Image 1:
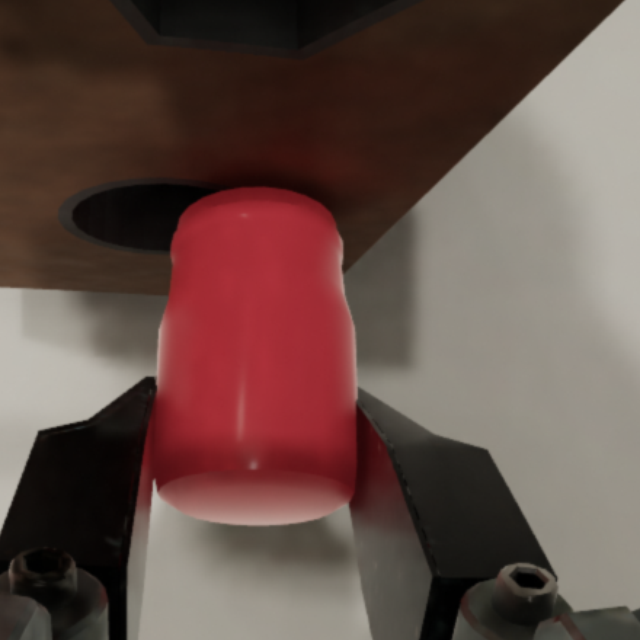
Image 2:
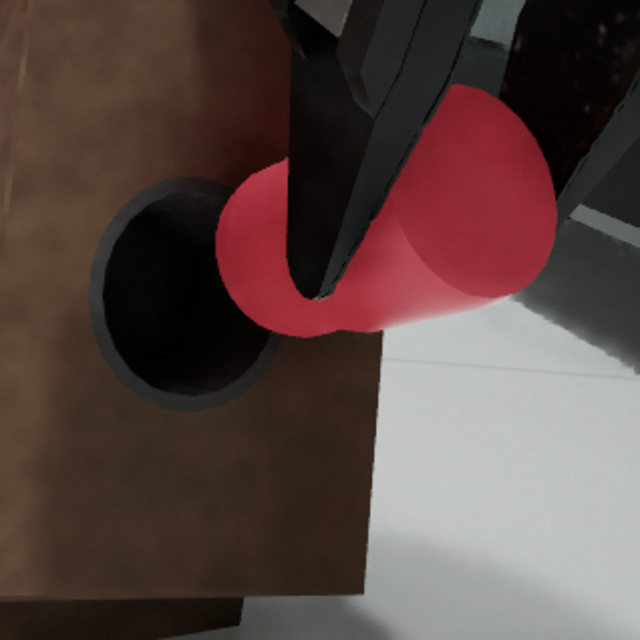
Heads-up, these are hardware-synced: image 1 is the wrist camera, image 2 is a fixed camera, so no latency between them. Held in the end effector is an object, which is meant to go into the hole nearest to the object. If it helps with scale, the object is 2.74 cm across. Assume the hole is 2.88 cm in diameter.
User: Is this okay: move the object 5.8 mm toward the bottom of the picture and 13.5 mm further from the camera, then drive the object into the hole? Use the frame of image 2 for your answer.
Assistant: Not yet. That move goes the wrong way. Tilt the object's back end 10° toward the bottom of the picture, pivoting on its leading end. Move the object 5.8 mm toward the bottom of the picture and 13.5 mm nearer to the camera. Then slide it straight in.
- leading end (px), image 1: (256, 230)
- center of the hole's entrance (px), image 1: (165, 220)
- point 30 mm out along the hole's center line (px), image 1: (160, 412)
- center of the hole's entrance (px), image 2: (193, 293)
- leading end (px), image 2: (285, 253)
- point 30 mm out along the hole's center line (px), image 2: (321, 298)
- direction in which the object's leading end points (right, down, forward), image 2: [-0.48, 0.26, 0.84]
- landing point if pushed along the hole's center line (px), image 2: (272, 254)
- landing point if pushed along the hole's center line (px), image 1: (256, 210)
